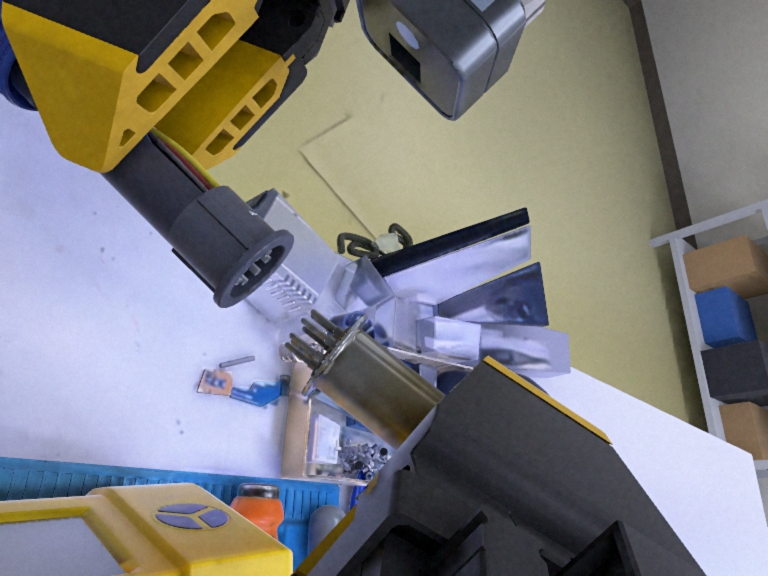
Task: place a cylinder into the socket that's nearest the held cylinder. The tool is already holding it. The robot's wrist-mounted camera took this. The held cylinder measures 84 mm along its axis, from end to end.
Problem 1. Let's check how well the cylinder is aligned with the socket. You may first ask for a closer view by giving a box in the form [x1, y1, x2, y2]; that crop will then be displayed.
[170, 160, 510, 500]
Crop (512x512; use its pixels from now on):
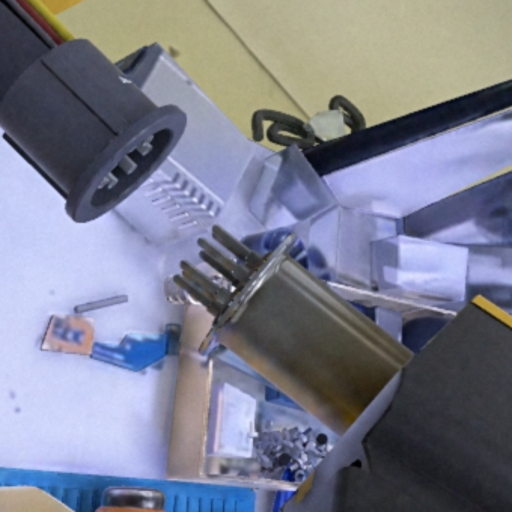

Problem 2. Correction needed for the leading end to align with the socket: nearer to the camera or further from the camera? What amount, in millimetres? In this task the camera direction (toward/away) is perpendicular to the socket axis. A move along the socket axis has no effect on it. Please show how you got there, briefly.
Leading end at (194, 251), socket at (132, 169)
Gap along the axis ≈ 20.4 mm
Pushed straight in, it lands at (120, 177)
Its miss has a component of 2.2 px nearer to the camera
Scale that way ≈ 1.28 px/mm
Offset = 2.2 / 1.28 = 1.7 mm
So: 1.7 mm further

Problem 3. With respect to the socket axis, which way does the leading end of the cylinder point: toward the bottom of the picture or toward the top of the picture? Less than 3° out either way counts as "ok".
Down

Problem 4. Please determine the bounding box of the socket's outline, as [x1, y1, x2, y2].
[91, 129, 172, 207]

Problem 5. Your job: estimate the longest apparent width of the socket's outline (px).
110

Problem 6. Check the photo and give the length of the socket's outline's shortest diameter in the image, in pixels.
27

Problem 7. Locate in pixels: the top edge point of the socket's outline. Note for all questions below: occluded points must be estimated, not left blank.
(171, 131)

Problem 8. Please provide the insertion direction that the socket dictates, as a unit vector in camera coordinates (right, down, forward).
[-0.72, -0.69, 0.07]

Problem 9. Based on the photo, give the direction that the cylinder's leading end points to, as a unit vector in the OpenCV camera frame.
[-0.79, -0.61, 0.07]

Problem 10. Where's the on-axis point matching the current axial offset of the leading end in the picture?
(206, 241)
